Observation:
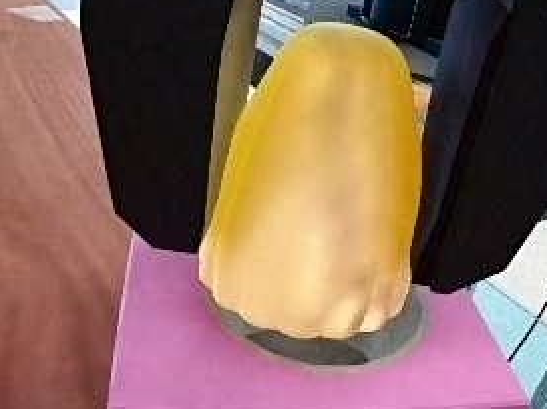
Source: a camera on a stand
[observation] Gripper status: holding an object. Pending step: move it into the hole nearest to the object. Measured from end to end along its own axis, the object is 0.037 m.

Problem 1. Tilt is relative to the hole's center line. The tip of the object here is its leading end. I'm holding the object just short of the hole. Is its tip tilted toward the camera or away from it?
Toward the camera.

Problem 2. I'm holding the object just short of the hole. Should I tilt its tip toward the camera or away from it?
Away from the camera.

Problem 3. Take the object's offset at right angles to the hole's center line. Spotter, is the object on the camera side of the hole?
Yes

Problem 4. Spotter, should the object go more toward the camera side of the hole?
No

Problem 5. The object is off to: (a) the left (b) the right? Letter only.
a
